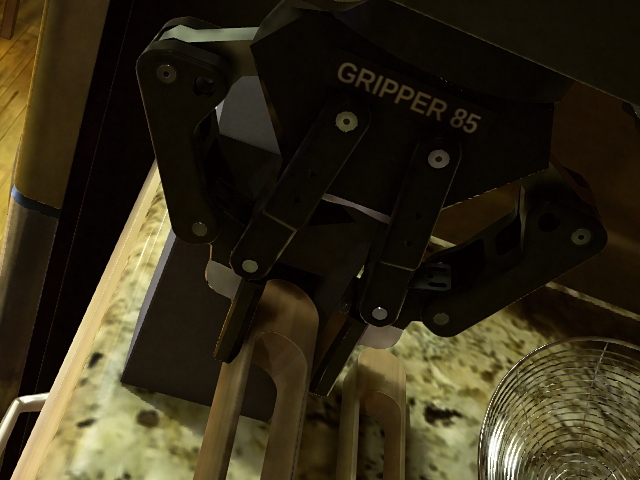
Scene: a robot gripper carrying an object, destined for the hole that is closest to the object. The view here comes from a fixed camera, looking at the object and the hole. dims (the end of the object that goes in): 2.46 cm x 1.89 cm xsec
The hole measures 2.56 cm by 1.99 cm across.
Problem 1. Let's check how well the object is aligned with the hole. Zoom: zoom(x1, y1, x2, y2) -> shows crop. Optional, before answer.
zoom(140, 190, 430, 480)
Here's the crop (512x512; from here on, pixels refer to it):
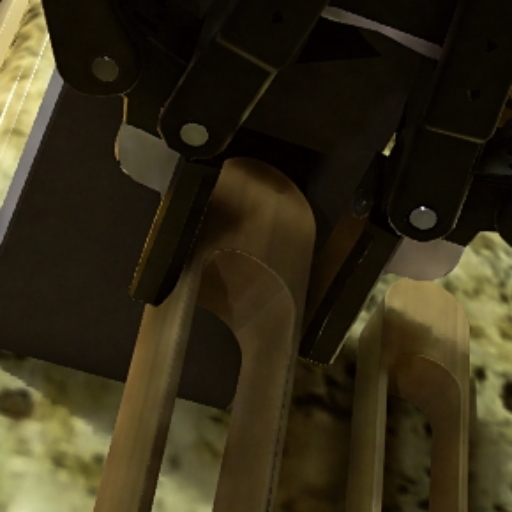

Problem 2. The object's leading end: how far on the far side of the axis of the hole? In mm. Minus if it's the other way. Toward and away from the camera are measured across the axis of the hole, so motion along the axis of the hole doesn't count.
1.6

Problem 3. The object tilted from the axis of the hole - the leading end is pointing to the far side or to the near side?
Far side

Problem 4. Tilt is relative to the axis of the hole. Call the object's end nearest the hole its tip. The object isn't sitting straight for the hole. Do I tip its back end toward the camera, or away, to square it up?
Away

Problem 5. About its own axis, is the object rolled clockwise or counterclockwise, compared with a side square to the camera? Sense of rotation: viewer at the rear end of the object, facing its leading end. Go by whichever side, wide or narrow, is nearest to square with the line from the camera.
Clockwise

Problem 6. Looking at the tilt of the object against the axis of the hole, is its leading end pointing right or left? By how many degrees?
4° right

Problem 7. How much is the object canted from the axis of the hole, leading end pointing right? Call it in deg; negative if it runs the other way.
4

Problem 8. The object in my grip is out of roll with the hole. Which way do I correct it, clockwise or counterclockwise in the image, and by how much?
Counterclockwise, by 12°.
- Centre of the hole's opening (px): (264, 171)
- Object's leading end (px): (249, 191)
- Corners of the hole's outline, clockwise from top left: (222, 120), (339, 158), (303, 219), (191, 184)
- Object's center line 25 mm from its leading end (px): (231, 278)
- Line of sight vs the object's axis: 43°
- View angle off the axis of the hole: 44°
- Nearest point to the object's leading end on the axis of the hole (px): (263, 186)
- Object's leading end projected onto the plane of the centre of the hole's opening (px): (250, 175)
